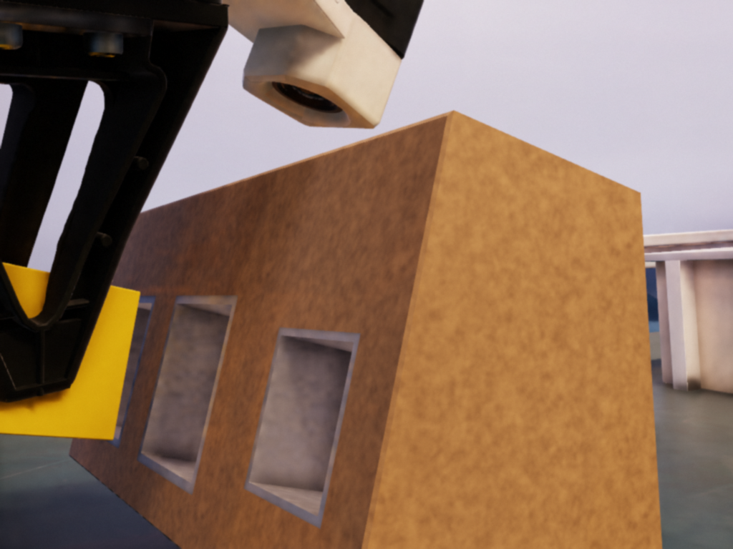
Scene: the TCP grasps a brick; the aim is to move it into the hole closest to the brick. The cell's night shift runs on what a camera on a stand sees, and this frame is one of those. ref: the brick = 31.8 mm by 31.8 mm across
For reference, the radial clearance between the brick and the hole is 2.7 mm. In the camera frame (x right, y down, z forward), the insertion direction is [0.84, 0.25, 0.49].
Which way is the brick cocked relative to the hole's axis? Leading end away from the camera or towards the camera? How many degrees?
Away, 17 degrees

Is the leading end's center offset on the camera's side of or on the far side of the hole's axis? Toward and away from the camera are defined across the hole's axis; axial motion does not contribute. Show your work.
Leading end at [89, 359], hole at [183, 384]
Gap along the axis ≈ 19.1 mm
Pushed straight in, it lands at [170, 375]
Its miss has a component of 14.7 px away from the camera
Scale that way ≈ 1.4 px/mm
Offset = 14.7 / 1.4 = 10.5 mm
Final answer: Far side

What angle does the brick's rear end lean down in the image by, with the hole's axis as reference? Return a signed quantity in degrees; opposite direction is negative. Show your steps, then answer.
Leading end at [89, 359]
10 mm back along its center line: [47, 353]
If it were straight, that would be at [43, 350]
The difference has a component of 2.4 px down in the image
At about 4.66 px/mm, that's 2.4 / 4.66 = 0.5 mm
Its rear end leans asin(0.5 / 10) = 3° that way, so its leading end points up in the image
Final answer: 3

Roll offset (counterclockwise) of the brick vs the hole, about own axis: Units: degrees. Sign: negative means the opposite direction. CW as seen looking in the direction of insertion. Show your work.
Across its leading end, its midline runs from [75, 430] to [102, 290]
Matched to the hole, that would run from [74, 429] to [104, 290]
So it's rolled about 2° counterclockwise
Final answer: 2

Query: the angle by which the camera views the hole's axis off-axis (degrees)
71 degrees

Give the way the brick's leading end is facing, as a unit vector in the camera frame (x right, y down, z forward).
[0.66, 0.20, 0.72]

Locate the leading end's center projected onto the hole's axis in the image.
[98, 368]
